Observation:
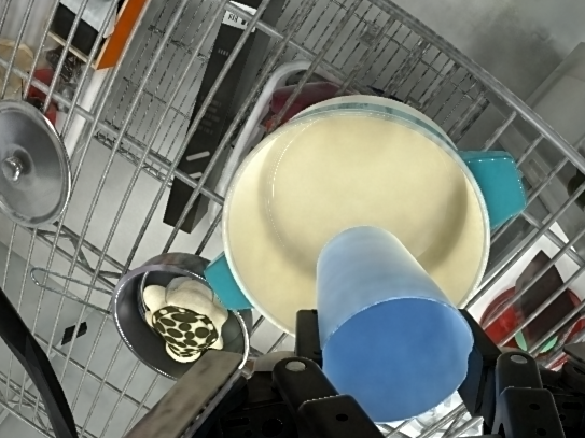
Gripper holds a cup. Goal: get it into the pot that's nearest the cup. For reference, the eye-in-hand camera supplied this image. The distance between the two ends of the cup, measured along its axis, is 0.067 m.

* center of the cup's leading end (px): (361, 266)
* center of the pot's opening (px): (353, 247)
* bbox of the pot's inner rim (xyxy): [226, 116, 484, 349]
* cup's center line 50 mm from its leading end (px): (386, 335)
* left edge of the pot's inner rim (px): (225, 226)
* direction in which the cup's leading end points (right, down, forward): [-0.07, -0.45, 0.89]
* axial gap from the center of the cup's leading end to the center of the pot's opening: 18.4 mm
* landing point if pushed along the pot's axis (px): (364, 245)
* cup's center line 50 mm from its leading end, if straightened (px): (349, 343)

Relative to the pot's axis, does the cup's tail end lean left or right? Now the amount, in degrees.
right, 13.3°

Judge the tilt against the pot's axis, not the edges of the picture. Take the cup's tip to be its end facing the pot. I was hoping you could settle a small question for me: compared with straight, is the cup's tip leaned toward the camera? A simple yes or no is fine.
No

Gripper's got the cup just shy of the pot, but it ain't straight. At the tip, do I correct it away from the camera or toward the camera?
Toward

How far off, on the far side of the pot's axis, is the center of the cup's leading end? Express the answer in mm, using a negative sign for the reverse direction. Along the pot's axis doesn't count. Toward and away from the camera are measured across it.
-1.7

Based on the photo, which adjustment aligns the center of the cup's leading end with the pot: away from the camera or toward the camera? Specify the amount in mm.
away, 1.7 mm
